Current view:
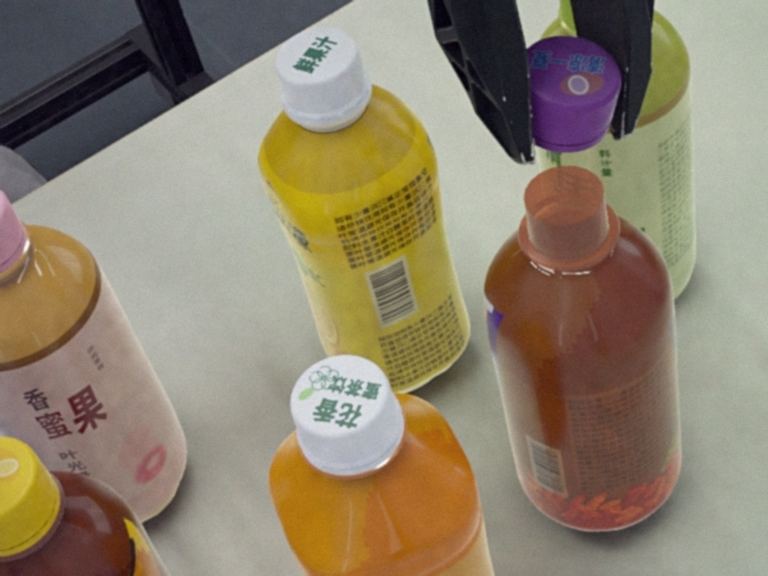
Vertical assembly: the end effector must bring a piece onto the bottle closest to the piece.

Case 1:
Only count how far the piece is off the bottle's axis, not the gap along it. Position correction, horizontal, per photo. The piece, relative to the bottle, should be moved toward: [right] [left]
Left
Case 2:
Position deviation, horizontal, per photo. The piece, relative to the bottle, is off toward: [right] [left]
Right
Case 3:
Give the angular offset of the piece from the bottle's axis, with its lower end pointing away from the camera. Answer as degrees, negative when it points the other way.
3
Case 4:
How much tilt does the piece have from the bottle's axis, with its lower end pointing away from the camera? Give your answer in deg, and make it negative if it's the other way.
3
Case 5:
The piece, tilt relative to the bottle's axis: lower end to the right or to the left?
Left
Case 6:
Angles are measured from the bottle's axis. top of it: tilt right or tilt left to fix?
left
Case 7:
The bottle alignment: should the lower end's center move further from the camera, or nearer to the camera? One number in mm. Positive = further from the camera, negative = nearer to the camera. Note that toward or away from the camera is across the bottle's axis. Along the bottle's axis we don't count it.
-3
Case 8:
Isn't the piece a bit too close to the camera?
No
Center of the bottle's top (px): (563, 194)
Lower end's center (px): (558, 115)
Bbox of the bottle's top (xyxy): [523, 165, 604, 224]
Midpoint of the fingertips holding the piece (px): (577, 155)
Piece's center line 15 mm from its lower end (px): (568, 78)
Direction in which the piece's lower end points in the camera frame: [-0.09, 0.59, 0.80]
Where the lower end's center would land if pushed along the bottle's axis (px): (566, 186)
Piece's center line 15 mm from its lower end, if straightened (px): (553, 76)
